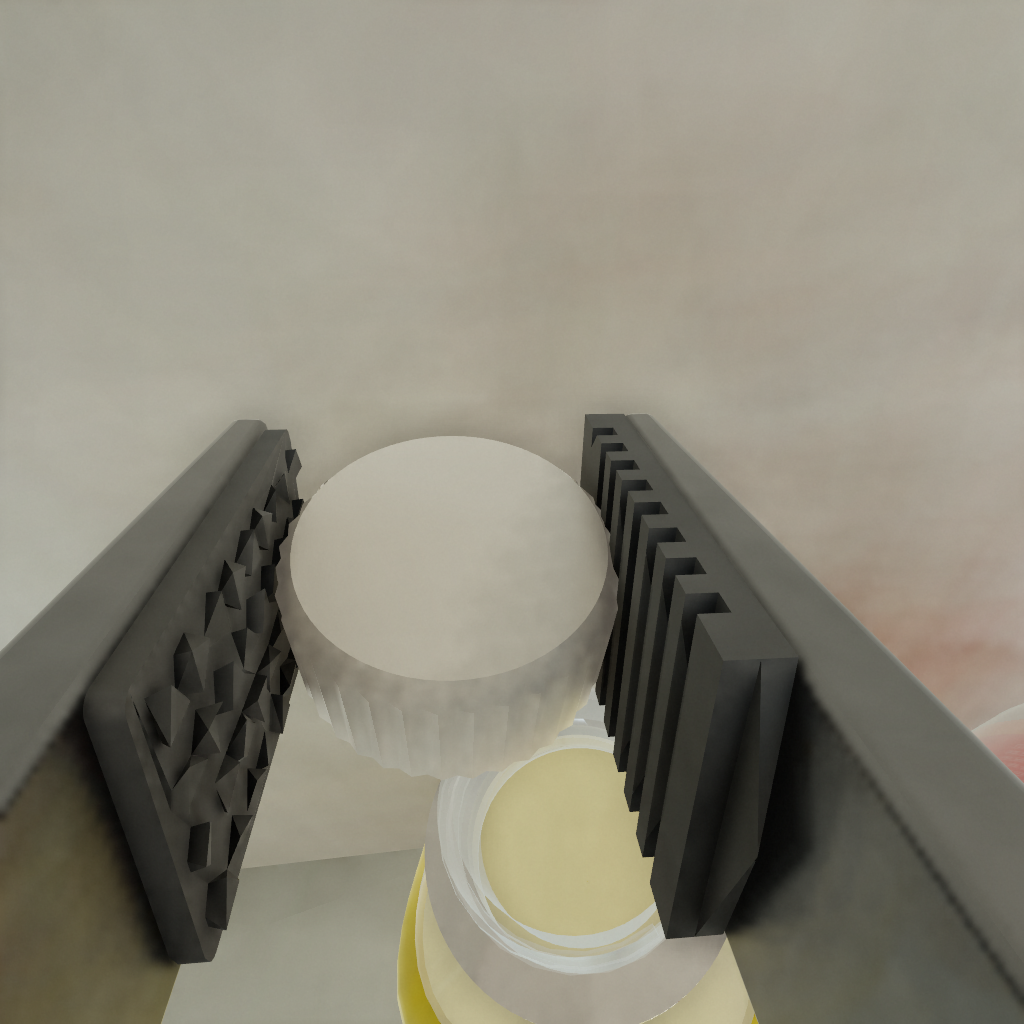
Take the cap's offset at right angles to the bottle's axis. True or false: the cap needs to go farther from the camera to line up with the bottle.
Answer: False
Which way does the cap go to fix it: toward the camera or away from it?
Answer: Toward the camera, 17.3 mm.
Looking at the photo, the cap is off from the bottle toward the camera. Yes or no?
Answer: No
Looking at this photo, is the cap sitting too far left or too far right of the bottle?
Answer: It's sitting too far left.
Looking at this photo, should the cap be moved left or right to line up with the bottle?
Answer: It should be moved right.
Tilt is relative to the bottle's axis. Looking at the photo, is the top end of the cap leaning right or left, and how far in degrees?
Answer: Right, 11°
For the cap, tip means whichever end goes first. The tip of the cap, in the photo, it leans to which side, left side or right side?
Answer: left
